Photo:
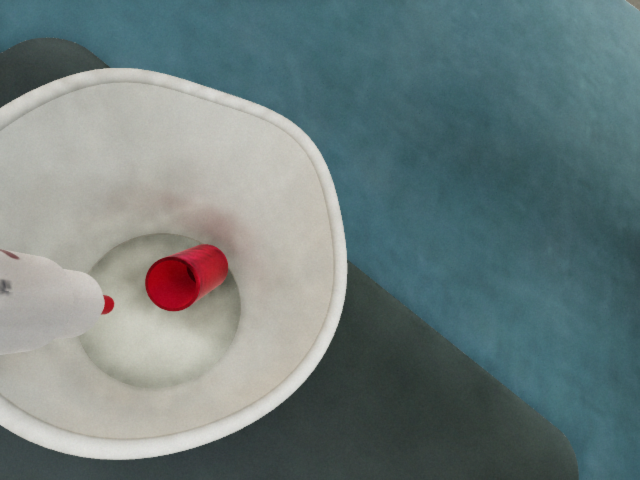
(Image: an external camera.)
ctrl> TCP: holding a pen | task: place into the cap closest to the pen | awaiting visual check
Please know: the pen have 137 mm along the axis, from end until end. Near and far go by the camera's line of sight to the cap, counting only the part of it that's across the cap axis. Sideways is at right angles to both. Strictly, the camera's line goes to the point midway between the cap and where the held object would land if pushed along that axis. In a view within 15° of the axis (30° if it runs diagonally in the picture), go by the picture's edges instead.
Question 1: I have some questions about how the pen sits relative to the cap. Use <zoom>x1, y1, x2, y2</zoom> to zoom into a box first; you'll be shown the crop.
<zoom>0, 190, 270, 460</zoom>
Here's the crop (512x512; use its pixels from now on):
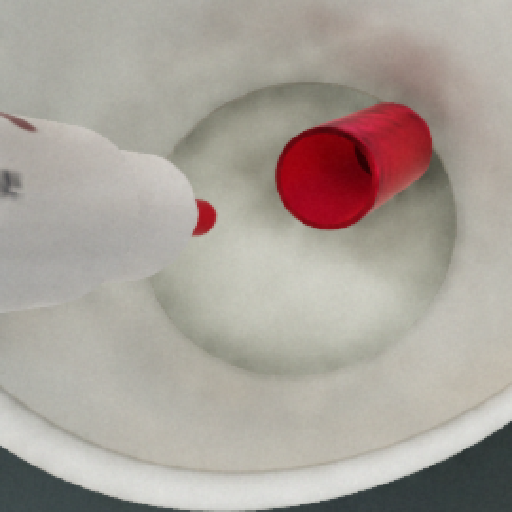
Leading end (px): (204, 218)
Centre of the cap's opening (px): (326, 179)
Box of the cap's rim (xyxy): [280, 133, 371, 224]
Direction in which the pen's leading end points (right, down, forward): [0.02, 0.17, 0.99]
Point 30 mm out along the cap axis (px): (219, 235)
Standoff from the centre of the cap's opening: 2.94 cm
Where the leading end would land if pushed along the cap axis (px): (313, 167)
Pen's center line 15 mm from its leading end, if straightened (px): (115, 259)
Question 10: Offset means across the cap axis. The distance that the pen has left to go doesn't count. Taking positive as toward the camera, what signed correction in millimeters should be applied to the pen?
+0.9 mm
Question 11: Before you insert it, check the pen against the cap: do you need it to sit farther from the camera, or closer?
Closer
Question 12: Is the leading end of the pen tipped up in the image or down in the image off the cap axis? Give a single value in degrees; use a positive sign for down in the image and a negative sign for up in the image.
13
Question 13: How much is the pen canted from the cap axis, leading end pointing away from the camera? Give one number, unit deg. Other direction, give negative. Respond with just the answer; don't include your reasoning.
8
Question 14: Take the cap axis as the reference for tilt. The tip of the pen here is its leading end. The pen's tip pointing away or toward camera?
away
